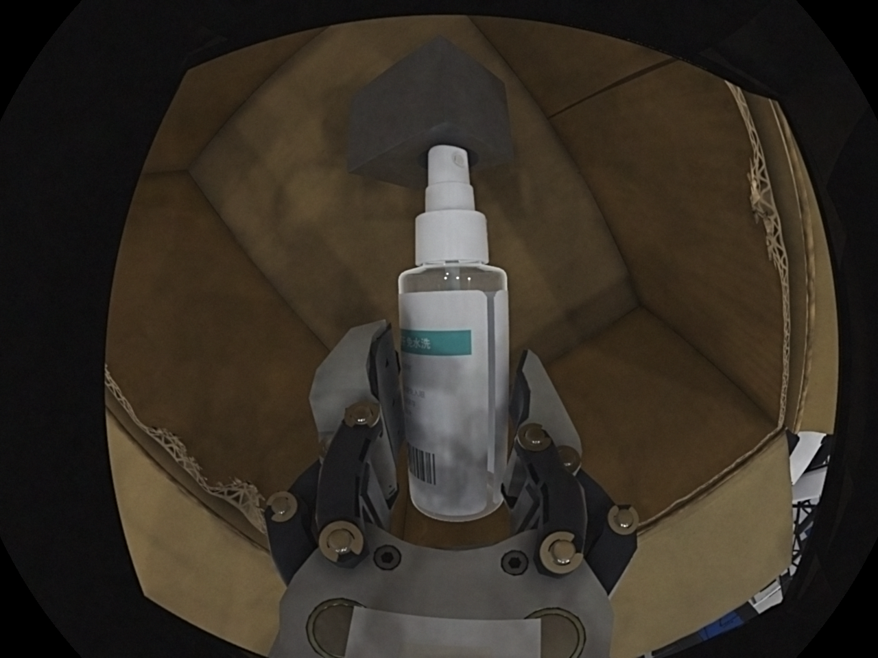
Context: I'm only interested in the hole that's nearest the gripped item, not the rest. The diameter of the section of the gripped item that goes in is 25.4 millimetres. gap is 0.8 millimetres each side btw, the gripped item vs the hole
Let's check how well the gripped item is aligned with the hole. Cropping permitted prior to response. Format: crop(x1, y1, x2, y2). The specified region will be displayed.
crop(180, 40, 620, 480)
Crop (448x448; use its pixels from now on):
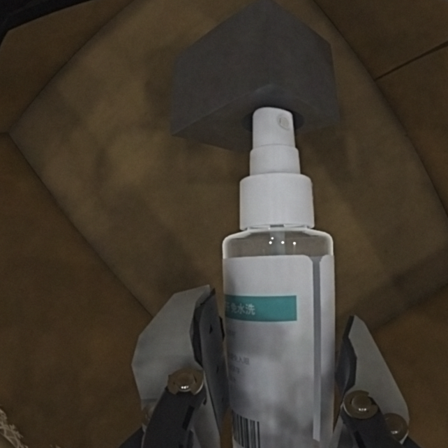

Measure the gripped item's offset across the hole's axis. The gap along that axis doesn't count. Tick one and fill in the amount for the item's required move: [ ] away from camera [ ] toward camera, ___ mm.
Away from camera, 14.8 mm

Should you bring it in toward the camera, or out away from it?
Out away from it

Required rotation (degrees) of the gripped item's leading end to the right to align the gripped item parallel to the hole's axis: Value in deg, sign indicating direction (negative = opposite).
0
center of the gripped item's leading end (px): (272, 113)
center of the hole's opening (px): (272, 122)
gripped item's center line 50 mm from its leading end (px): (277, 243)
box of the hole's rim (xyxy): [240, 108, 304, 134]
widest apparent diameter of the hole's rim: 64 px
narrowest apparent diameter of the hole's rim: 26 px
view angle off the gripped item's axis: 65°
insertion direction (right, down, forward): [-0.03, -1.00, -0.07]
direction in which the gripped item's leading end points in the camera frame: [-0.03, -1.00, -0.09]
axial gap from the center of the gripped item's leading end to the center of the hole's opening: 3.0 mm
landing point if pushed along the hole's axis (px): (272, 106)
